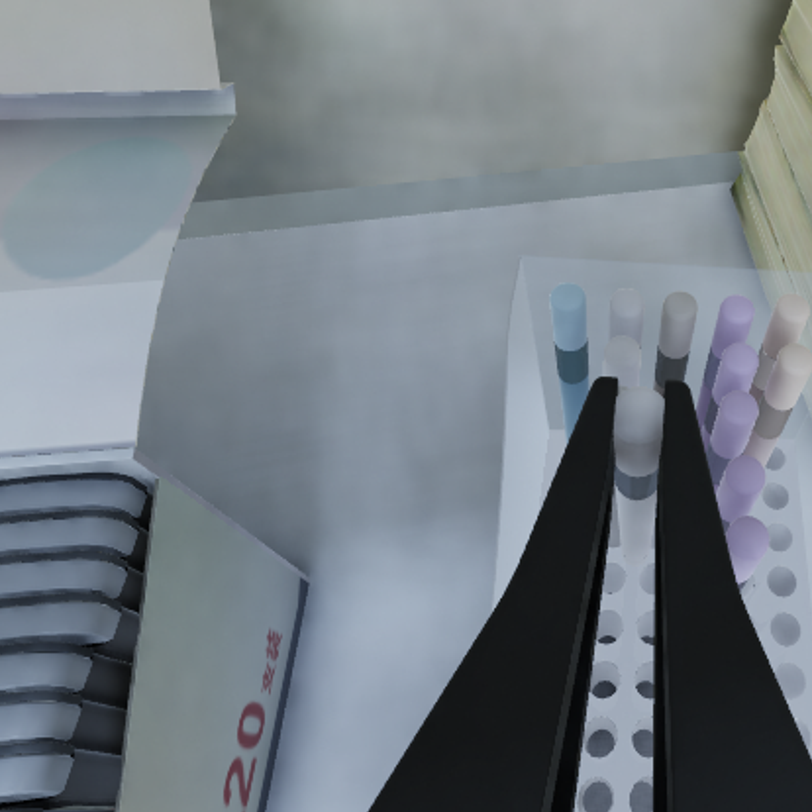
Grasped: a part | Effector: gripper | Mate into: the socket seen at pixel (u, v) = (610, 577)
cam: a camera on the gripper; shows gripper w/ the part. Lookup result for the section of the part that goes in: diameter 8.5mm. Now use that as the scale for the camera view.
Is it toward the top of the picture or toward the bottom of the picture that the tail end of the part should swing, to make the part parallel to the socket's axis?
up

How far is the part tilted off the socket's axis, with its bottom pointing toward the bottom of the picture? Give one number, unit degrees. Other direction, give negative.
-8

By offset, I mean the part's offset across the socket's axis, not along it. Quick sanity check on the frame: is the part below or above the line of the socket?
Above

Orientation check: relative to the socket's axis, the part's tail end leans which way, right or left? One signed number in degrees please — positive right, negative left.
-1
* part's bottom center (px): [635, 552]
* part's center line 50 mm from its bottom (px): [636, 522]
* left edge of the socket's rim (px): [594, 577]
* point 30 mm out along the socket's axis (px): [610, 550]

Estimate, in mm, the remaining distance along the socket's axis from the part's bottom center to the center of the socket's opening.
Unclear from nearly end-on: roughly 0 to 13 mm. A look from the side would settle it.
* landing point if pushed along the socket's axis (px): [634, 559]
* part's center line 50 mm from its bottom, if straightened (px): [641, 496]
